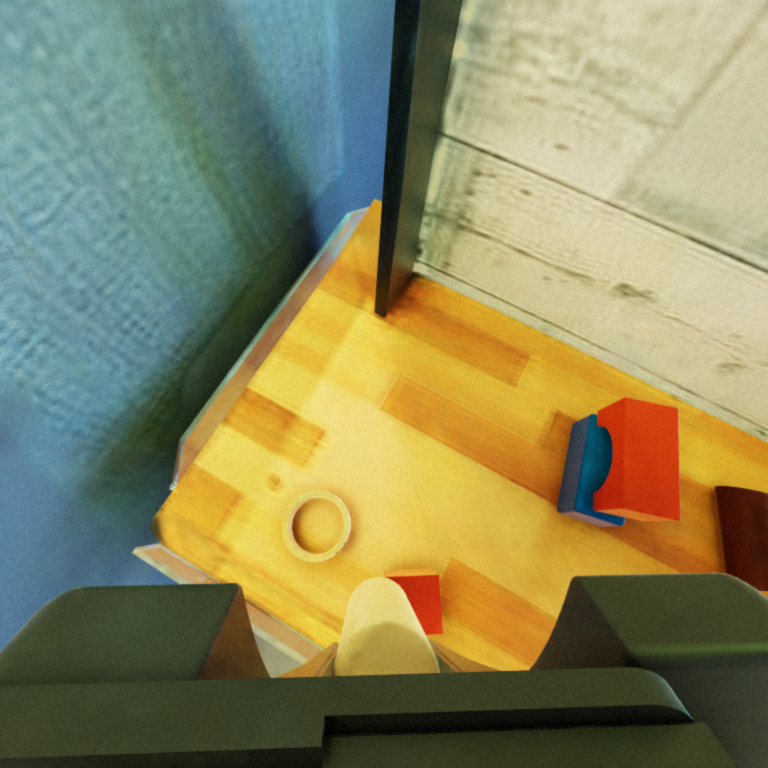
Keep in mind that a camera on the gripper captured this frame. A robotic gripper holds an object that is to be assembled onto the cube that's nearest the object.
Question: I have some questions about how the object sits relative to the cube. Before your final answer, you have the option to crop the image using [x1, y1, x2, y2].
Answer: [330, 510, 570, 750]
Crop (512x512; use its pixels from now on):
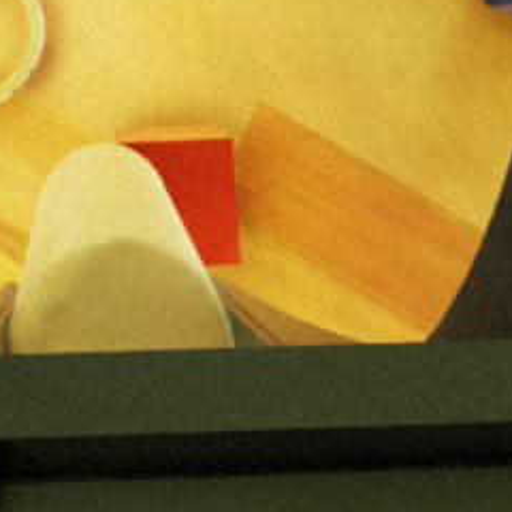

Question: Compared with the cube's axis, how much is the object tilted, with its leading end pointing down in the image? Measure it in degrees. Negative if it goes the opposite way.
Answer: -1

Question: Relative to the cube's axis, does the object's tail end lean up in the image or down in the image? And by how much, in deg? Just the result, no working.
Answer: 1 deg down

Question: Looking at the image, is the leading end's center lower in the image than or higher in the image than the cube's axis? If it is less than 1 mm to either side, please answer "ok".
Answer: higher

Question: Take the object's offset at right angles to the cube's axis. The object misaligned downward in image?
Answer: No
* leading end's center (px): (103, 214)
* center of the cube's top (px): (179, 203)
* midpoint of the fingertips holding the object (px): (105, 305)
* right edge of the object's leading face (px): (169, 214)
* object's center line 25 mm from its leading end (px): (106, 242)
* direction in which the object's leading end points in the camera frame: [-0.04, 0.30, 0.95]
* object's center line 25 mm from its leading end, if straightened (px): (105, 239)
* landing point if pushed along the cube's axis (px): (101, 194)
